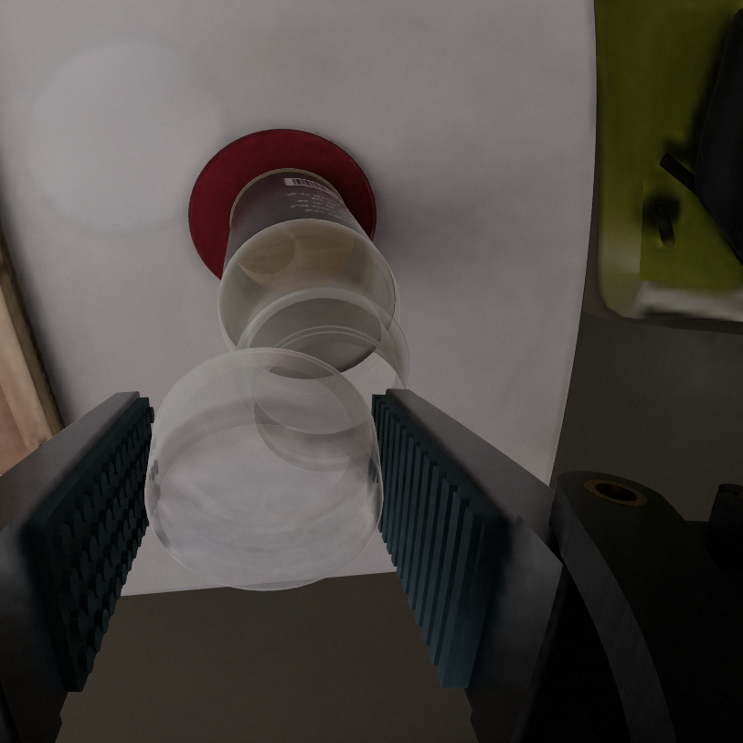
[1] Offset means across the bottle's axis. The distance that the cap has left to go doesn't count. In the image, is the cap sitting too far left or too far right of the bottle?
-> Left
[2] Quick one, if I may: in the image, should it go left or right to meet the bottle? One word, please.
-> right
